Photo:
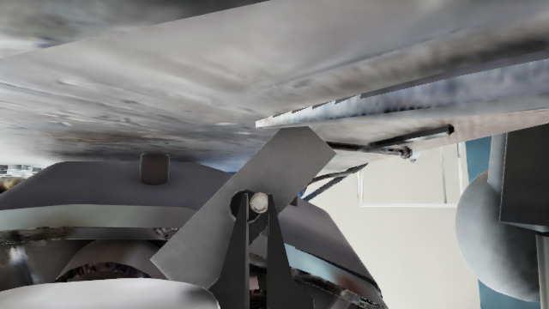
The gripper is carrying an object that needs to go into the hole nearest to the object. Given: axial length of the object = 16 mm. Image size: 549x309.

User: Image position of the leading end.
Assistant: [260, 202]
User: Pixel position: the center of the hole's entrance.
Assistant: [244, 206]
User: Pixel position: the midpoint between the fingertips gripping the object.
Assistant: [259, 190]
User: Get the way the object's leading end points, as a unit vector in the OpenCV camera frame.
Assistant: [-0.03, 0.13, 0.99]
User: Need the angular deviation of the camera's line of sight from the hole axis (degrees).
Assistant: 5°
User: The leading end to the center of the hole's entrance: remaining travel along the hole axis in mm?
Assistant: Unclear when looking along the axis: roughly 0 to 8 mm. A side view would help.
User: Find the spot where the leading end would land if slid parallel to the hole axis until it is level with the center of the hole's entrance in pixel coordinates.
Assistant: [260, 202]
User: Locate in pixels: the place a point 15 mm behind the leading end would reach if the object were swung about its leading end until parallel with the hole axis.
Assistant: [259, 204]
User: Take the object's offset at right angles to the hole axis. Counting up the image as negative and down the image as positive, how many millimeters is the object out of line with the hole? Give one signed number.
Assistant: -1.6 mm
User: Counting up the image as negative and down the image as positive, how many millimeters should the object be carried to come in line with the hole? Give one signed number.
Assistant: +1.6 mm
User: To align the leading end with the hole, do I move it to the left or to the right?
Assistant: Left
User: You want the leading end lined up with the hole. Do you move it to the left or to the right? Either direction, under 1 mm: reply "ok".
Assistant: Left
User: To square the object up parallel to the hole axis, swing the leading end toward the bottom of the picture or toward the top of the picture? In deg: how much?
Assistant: Up, 1°
